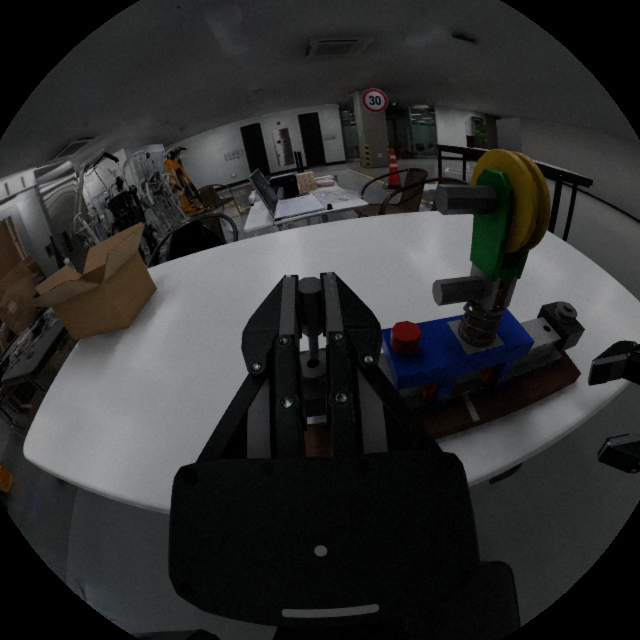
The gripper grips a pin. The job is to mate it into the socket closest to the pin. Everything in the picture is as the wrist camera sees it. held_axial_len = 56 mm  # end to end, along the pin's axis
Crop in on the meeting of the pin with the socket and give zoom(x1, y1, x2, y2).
zoom(270, 320, 370, 420)
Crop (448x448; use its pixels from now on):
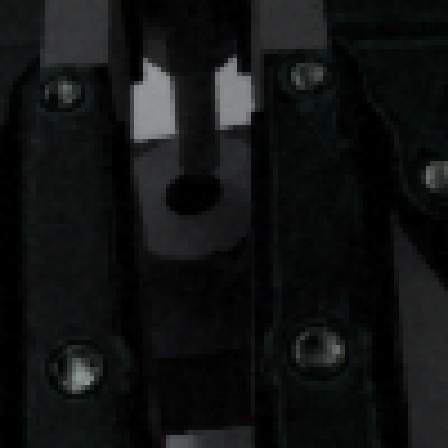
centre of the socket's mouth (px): (193, 193)
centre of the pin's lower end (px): (199, 164)
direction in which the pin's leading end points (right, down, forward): [0.03, 0.74, 0.68]
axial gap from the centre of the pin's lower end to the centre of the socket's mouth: 4 mm
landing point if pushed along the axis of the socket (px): (204, 182)

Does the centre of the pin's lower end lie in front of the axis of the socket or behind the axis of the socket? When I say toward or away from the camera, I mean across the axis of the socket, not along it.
behind

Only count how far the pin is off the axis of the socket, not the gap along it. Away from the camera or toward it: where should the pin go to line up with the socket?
Toward it

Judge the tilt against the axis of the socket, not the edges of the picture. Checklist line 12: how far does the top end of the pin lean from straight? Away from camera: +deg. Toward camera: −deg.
-4°

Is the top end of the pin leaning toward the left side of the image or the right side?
Right side

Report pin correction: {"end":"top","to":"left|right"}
{"end":"top","to":"left"}
